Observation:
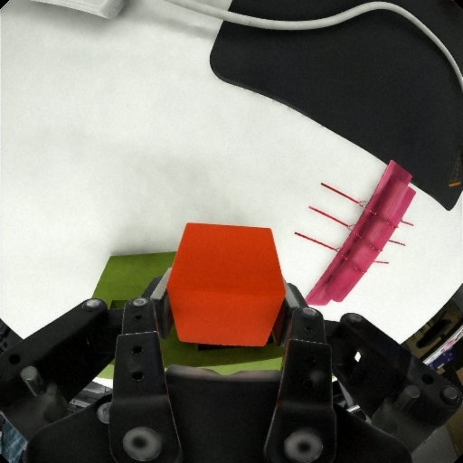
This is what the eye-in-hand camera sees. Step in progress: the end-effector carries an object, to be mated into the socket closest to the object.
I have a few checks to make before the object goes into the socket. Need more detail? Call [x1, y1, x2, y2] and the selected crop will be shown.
[150, 220, 320, 390]
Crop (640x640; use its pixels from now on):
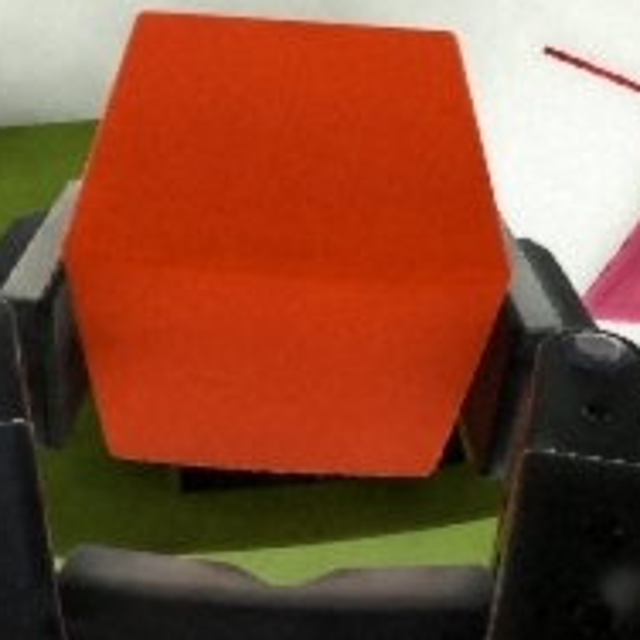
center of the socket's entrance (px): x=310, y=356
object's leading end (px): x=276, y=345
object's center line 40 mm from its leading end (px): x=290, y=174
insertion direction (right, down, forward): [0.03, 0.84, 0.55]
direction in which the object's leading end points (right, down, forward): [-0.07, 0.83, 0.56]
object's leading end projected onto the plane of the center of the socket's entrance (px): x=279, y=370
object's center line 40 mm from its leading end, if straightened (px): x=259, y=170
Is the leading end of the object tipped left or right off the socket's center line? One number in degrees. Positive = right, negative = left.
-6
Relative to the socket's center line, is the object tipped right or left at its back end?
right
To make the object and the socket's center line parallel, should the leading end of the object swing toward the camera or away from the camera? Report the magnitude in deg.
toward, 1°
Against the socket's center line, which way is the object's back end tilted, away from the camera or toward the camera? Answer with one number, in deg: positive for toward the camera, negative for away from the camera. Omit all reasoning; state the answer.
1
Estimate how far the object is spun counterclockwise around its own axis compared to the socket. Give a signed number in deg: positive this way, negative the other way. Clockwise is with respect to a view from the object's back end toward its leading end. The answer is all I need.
-7
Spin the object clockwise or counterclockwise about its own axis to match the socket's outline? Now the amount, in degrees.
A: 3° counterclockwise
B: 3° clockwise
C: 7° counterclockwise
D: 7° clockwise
C
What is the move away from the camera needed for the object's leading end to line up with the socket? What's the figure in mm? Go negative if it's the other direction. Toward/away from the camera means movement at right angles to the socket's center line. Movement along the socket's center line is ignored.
3
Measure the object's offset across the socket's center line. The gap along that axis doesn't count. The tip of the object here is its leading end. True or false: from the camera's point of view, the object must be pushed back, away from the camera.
True
